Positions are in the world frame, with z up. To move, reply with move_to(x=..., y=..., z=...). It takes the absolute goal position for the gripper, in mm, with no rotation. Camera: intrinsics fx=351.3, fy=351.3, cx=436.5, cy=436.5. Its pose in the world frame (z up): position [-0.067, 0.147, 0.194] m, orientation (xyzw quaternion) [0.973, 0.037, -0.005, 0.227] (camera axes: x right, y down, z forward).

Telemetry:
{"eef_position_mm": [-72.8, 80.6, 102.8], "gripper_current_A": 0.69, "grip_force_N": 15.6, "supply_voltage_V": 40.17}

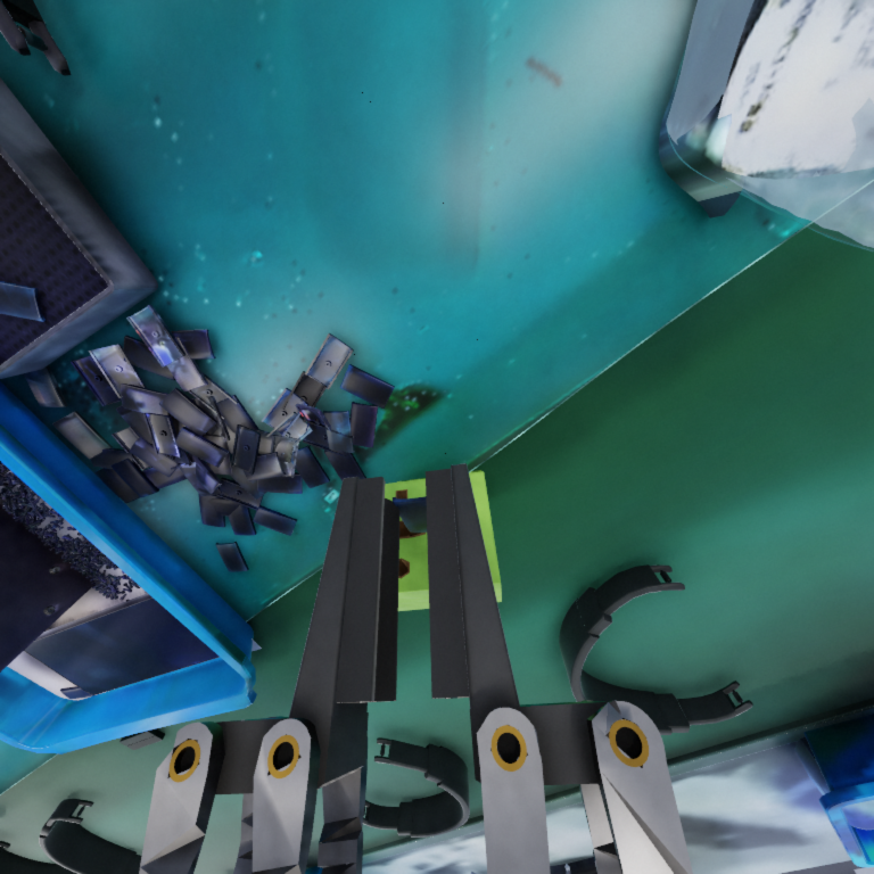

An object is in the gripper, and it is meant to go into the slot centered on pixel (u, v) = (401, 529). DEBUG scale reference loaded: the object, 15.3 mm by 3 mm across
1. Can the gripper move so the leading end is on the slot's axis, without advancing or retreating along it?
move_to(x=-88.0, y=80.5, z=96.3)
